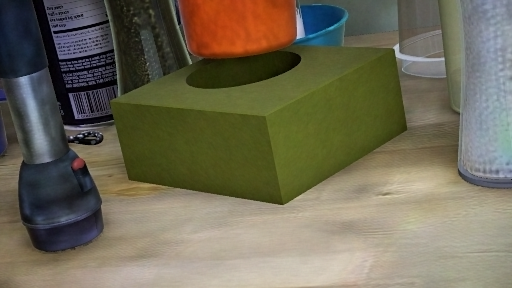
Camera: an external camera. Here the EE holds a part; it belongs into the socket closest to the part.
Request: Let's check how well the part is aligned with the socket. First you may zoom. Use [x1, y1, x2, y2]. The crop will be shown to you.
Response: [160, 0, 370, 210]
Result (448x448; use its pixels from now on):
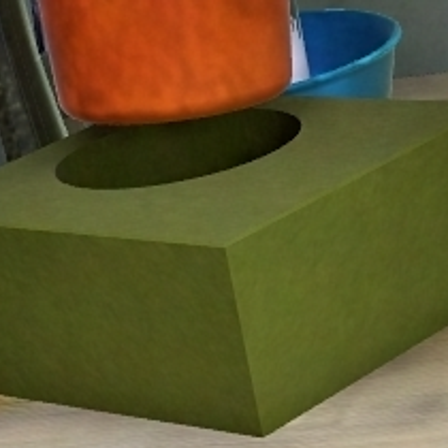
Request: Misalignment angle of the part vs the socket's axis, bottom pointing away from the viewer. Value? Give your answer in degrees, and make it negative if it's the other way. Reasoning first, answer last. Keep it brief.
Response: If it were straight, the part would be seen about 76° from end-on
It's seen about 81° from end-on
Its rear end leans 81 - 76 = 5° away from the viewer, so its bottom points toward the viewer
=> -5
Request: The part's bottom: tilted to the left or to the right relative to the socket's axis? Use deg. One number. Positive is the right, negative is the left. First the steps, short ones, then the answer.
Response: Bottom at [177, 104]
20 mm back along its center line: [169, 34]
If it were straight, that would be at [163, 35]
The difference has a component of 5.5 px to the right
At about 3.59 px/mm, that's 5.5 / 3.59 = 1.5 mm
Its rear end leans asin(1.5 / 20) = 4° that way, so its bottom points to the left
=> -4
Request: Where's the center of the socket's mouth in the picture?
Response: [177, 147]
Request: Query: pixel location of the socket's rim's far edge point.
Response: [171, 117]
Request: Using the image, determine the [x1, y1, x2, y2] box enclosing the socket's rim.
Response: [54, 108, 301, 189]
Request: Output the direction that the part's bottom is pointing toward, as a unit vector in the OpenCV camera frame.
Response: [0.12, 0.96, 0.24]
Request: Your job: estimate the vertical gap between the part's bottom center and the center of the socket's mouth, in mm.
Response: 11.5 mm
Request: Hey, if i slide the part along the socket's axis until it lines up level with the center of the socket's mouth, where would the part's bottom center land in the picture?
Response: [185, 143]
